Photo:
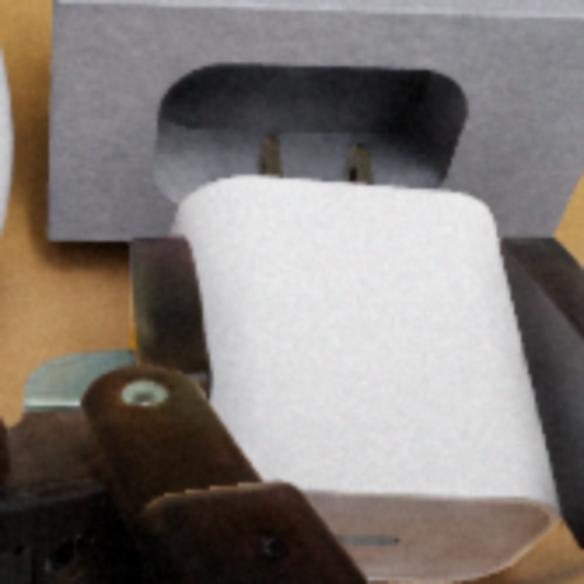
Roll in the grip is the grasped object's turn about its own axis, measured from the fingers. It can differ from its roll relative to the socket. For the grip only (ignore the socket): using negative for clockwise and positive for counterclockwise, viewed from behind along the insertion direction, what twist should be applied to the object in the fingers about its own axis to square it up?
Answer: 8.2°

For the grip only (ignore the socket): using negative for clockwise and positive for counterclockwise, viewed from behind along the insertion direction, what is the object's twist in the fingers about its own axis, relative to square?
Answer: -8.2°

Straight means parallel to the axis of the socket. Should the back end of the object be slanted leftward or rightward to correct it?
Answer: It should be slanted rightward.

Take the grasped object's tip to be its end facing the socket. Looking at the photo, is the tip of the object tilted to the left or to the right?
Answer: To the right.

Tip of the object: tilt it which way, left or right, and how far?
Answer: 1.8° to the left

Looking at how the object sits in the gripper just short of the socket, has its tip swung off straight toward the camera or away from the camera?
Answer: Its tip has swung 7.7° toward the camera.

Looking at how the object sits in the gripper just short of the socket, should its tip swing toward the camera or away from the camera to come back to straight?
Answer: Its tip should swing 7.7° away from the camera.

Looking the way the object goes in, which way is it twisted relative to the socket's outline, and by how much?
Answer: Clockwise, 5.8°

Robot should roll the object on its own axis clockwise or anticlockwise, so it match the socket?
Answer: anticlockwise
